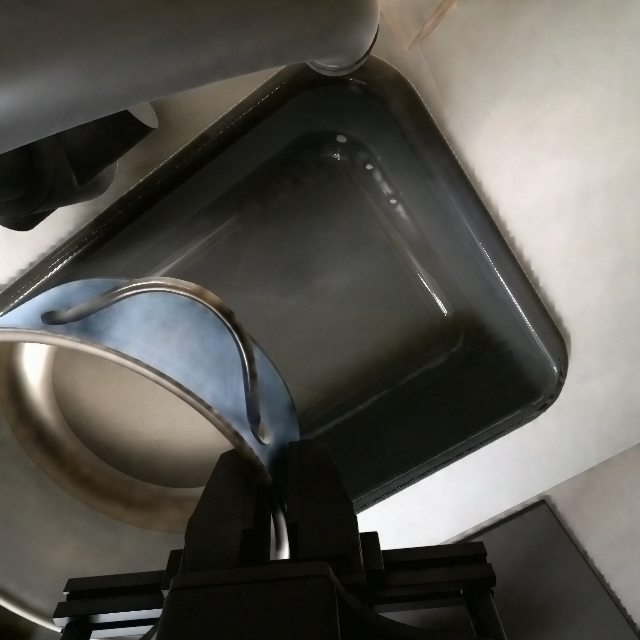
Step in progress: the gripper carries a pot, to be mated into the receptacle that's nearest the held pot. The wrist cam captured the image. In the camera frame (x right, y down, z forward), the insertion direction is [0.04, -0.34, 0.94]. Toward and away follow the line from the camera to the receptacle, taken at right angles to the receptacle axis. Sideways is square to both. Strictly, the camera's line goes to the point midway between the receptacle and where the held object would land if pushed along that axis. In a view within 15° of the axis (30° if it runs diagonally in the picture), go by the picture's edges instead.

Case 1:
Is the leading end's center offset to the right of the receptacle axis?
no

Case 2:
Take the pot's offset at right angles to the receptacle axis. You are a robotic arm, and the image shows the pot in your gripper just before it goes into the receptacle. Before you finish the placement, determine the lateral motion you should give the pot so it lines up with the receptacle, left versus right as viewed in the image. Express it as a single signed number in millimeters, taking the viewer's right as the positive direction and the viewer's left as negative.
+26 mm

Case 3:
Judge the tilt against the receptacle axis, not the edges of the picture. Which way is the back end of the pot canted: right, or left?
It's canted left.

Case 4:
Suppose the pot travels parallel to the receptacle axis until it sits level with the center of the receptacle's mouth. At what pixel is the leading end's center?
(185, 363)

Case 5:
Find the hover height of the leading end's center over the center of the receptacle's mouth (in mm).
38

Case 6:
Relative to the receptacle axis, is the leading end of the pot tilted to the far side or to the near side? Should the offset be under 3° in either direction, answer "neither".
near side

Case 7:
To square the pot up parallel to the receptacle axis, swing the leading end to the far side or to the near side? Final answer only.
far side

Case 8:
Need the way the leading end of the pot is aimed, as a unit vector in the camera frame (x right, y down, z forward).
[0.15, -0.46, 0.88]

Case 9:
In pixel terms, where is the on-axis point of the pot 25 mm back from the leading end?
(125, 452)

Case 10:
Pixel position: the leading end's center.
(156, 406)

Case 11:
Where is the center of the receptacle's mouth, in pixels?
(246, 378)

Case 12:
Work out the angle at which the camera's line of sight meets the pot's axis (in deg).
45
